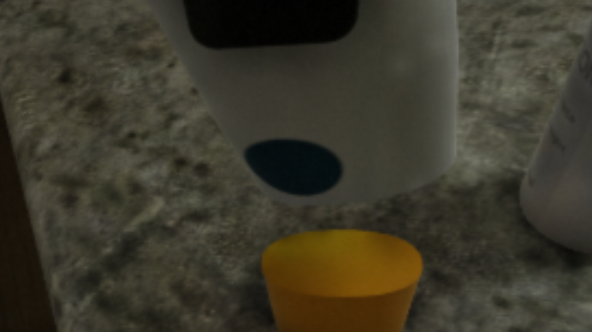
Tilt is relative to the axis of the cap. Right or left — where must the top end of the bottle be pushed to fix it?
It must be pushed to the right.

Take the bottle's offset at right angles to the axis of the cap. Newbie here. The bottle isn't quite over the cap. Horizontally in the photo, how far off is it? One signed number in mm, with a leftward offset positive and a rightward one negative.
-1.5 mm

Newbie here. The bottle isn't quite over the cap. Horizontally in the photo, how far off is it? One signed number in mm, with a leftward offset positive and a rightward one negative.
-1.5 mm

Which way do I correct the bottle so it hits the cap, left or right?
left

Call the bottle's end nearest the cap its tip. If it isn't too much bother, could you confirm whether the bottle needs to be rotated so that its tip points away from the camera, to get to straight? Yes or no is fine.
No

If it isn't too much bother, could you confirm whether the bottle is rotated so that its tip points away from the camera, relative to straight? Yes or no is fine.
Yes
